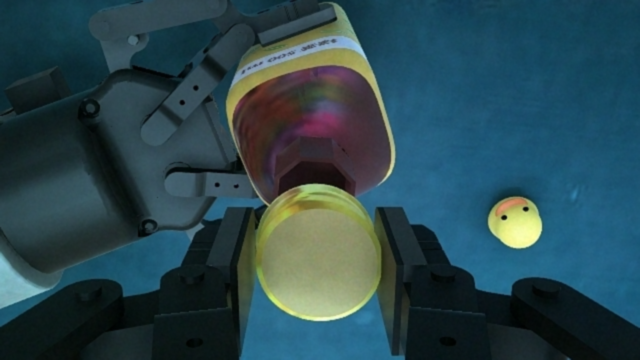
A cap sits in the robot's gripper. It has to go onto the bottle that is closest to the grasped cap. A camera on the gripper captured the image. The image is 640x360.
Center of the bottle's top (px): (313, 195)
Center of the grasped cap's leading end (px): (315, 240)
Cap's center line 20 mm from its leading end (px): (317, 260)
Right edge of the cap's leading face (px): (374, 238)
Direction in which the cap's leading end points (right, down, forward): [-0.03, -0.15, 0.99]
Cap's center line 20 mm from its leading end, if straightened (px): (317, 280)
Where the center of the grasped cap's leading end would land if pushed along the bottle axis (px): (314, 202)
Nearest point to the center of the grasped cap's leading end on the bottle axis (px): (315, 233)

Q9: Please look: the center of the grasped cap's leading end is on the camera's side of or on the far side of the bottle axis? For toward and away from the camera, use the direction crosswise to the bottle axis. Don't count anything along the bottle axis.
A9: Far side

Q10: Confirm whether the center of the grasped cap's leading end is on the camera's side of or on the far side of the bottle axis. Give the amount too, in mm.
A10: Far side, 2.4 mm

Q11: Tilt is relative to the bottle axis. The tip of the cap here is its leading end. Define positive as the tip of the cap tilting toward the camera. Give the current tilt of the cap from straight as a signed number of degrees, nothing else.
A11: -15

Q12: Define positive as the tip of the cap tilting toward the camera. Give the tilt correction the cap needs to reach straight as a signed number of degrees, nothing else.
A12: 15
